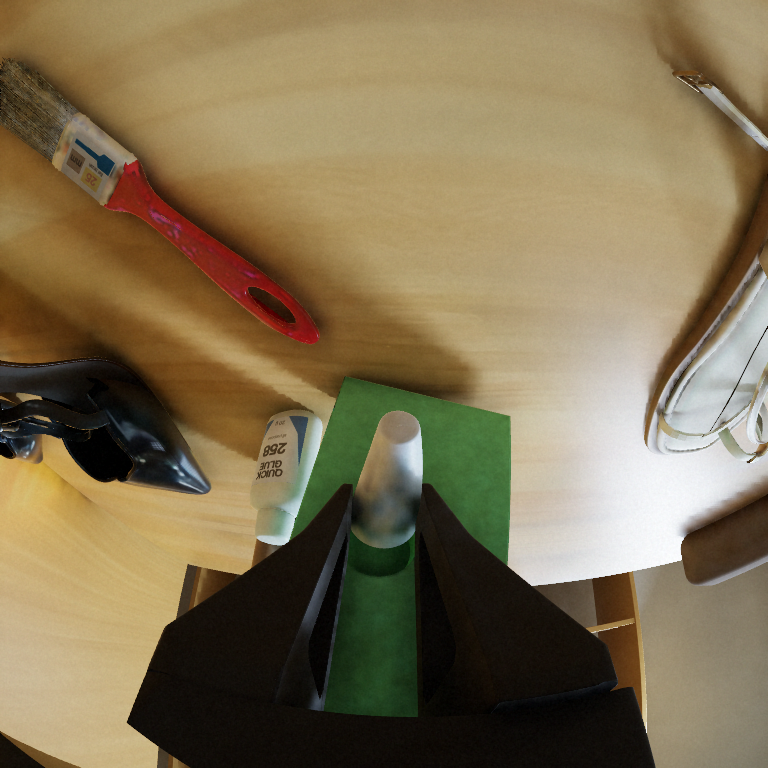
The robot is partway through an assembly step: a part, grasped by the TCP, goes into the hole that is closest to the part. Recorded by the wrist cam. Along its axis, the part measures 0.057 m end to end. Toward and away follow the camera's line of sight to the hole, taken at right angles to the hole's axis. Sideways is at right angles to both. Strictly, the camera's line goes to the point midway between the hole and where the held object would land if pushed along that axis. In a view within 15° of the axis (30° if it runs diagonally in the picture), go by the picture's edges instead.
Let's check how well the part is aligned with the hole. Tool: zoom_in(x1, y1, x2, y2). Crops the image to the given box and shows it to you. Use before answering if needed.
zoom_in(270, 420, 510, 660)
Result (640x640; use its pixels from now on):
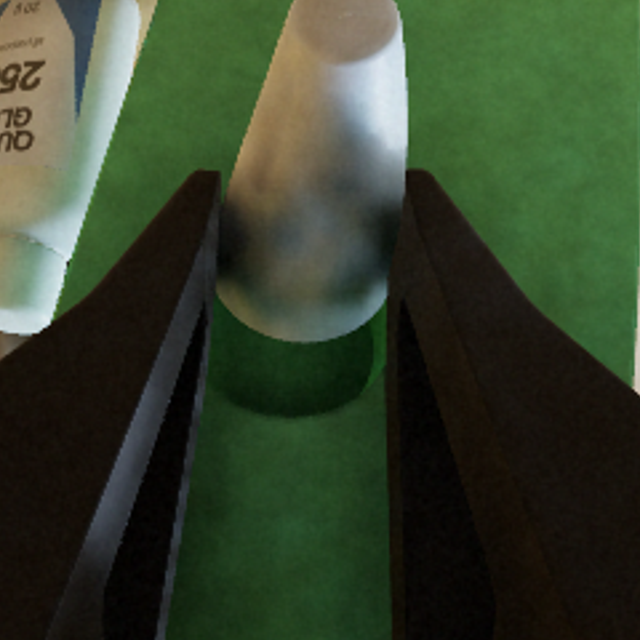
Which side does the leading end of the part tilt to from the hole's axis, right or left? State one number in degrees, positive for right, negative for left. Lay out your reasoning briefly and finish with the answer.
Leading end at [300, 262]
50 mm back along its center line: [338, 57]
If it were straight, that would be at [381, 63]
The difference has a component of 42.4 px left
At about 11.83 px/mm, that's 42.4 / 11.83 = 3.6 mm
Its rear end leans asin(3.6 / 50) = 4° that way, so its leading end points right
Answer: 4
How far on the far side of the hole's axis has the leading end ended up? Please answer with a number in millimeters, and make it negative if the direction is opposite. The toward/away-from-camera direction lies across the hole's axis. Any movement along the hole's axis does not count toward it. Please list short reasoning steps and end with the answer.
Leading end at [300, 262], hole at [286, 318]
Gap along the axis ≈ 9.7 mm
Pushed straight in, it lands at [291, 285]
Its miss has a component of 31.4 px farther from the camera
Scale that way ≈ 6.91 px/mm
Offset = 31.4 / 6.91 = 4.5 mm
Answer: 4.5
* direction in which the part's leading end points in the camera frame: [-0.07, 0.65, 0.76]
